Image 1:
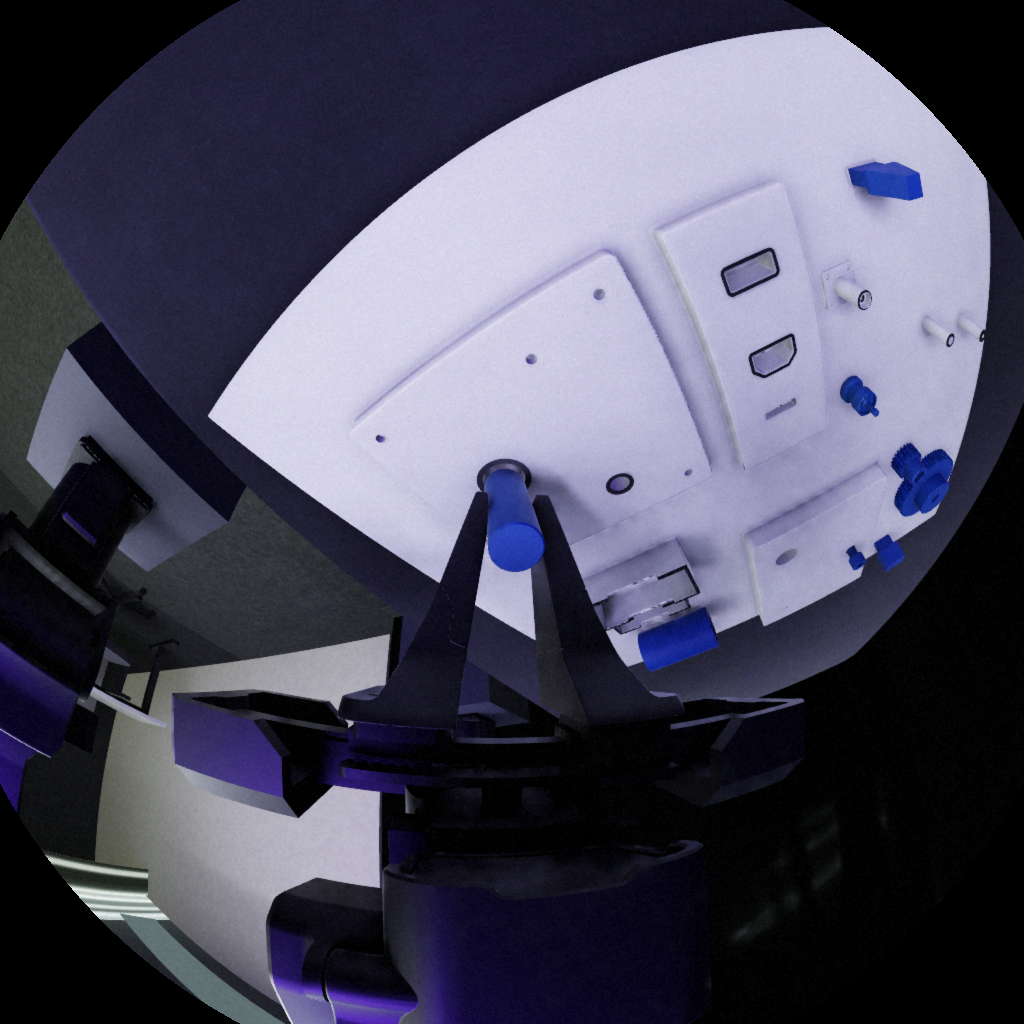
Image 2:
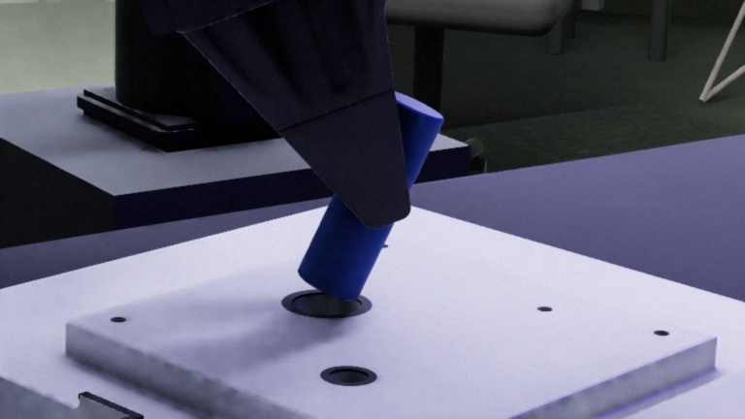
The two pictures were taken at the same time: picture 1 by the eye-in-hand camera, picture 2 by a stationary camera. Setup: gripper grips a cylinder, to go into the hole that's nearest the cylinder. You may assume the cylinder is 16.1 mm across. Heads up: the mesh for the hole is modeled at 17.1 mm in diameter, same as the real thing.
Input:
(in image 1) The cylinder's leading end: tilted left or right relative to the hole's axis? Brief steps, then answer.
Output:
Leading end at [504, 487]
30 mm back along its center line: [511, 520]
If it were straight, that would be at [509, 548]
The difference has a component of 4.0 px right
At about 3.01 px/mm, that's 4.0 / 3.01 = 1.3 mm
Its back end leans asin(1.3 / 30) = 2° that way, so its leading end points left
Answer: left
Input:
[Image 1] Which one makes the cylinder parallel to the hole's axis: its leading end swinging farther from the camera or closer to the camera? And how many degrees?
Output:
closer, 23 degrees
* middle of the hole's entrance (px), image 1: [504, 479]
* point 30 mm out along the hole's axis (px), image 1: [508, 538]
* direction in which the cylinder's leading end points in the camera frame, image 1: [-0.09, -0.40, 0.91]
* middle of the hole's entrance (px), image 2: [326, 303]
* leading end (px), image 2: [326, 285]
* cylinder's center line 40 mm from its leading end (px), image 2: [397, 138]
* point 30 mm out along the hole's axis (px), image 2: [330, 184]
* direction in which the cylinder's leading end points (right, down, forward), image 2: [-0.43, 0.88, 0.20]
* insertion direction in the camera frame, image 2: [-0.04, 0.96, 0.28]
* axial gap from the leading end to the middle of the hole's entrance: 4.5 mm
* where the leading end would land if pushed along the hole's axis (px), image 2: [326, 303]
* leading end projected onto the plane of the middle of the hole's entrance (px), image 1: [504, 480]
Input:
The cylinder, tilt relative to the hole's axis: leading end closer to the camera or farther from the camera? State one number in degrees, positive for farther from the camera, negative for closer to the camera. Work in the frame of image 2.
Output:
-3
